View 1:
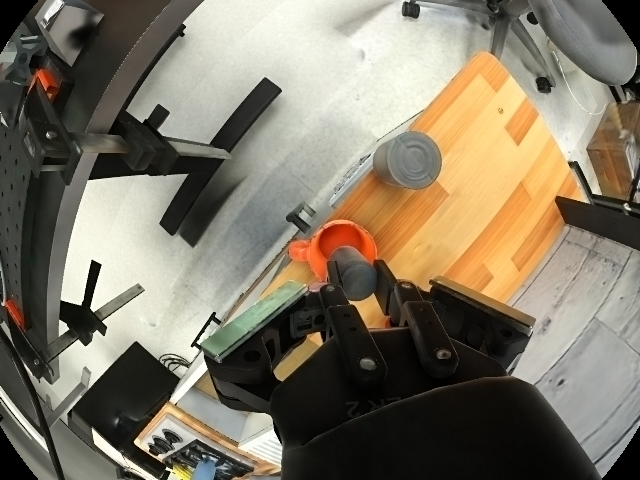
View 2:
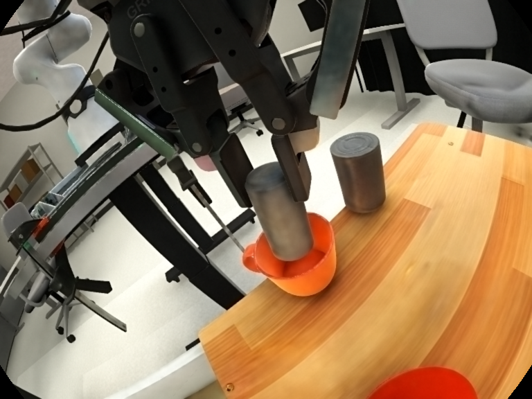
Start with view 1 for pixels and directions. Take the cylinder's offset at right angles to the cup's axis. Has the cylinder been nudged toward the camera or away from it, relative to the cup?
Away from it
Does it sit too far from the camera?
Yes.
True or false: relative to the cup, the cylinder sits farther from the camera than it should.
True
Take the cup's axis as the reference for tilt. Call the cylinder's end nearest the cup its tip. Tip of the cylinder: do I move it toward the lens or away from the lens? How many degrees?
Toward the lens, 5°
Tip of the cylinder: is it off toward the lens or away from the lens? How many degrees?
Away from the lens, 5°
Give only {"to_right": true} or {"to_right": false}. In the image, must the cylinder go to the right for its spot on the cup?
{"to_right": false}
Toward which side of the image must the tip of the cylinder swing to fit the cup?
Right
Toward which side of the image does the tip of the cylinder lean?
Left
